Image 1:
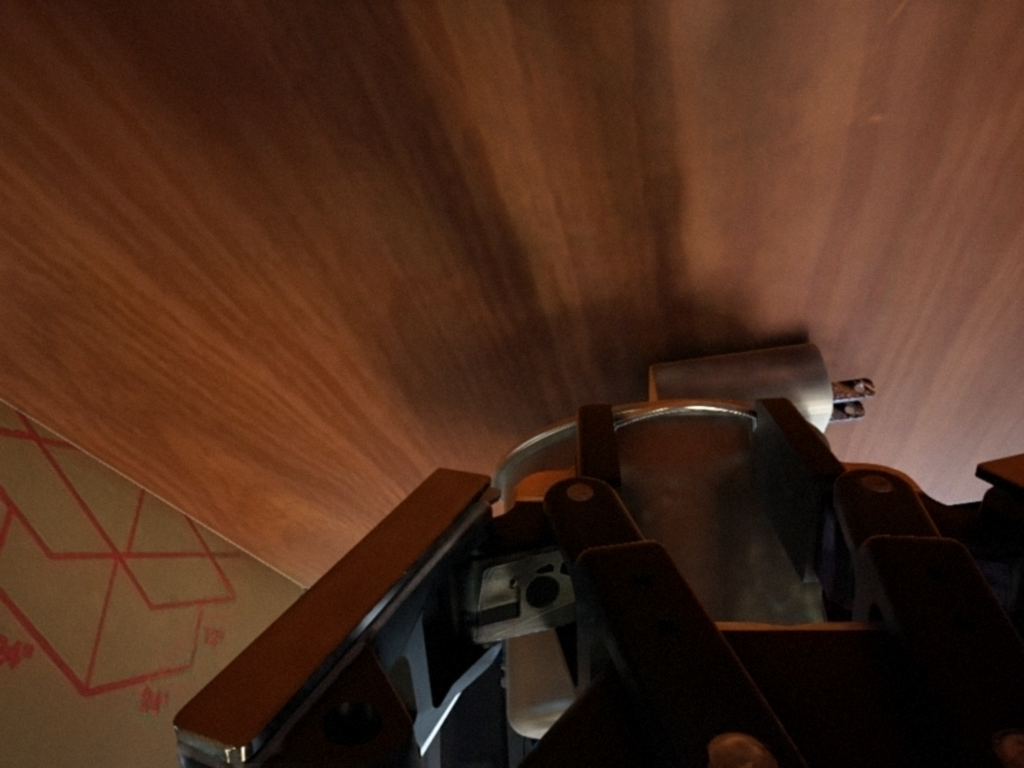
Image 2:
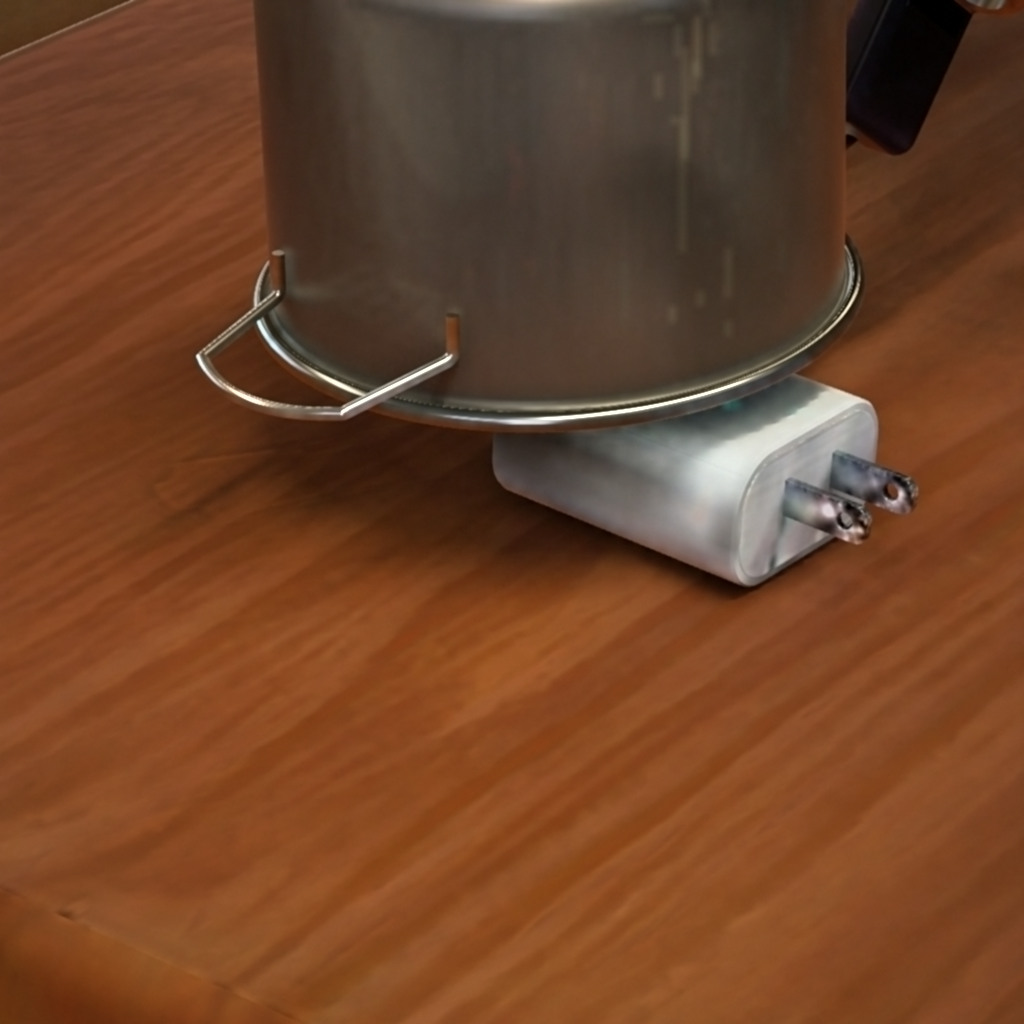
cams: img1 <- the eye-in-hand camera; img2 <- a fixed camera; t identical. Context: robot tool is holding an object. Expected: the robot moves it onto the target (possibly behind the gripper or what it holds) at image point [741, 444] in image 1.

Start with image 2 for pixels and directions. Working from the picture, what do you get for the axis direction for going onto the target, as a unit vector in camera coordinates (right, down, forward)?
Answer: [-0.05, 0.88, 0.47]
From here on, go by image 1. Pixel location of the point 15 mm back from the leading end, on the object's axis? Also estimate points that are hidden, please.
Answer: [661, 523]
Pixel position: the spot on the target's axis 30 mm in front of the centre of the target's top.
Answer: [766, 541]
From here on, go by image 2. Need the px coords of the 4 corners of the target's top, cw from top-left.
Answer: [509, 362], [625, 303], [870, 394], [758, 459]
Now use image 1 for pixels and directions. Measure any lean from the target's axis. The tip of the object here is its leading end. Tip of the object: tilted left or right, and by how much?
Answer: Right by 4°
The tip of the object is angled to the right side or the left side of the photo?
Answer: It is angled to the right side.
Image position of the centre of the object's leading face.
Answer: [655, 473]
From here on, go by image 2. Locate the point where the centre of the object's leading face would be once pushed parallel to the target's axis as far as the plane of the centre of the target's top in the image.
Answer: [556, 328]
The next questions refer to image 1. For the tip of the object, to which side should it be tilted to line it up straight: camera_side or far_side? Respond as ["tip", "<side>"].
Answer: ["tip", "far_side"]
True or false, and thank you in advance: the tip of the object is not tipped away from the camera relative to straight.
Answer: True
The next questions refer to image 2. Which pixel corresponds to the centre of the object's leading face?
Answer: [558, 294]
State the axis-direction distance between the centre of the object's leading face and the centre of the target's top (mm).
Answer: 6.0
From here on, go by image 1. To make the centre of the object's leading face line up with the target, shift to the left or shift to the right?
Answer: Right
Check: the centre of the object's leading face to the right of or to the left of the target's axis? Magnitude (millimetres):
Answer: 26.0 mm left
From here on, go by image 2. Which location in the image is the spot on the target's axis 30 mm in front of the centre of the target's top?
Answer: [702, 202]
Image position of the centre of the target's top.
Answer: [689, 378]
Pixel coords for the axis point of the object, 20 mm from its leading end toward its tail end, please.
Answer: [554, 178]
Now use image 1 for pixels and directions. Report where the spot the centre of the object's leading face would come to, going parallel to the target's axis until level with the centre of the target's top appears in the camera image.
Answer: [652, 455]
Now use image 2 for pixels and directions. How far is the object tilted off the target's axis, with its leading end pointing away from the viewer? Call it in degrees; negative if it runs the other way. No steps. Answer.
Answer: 1
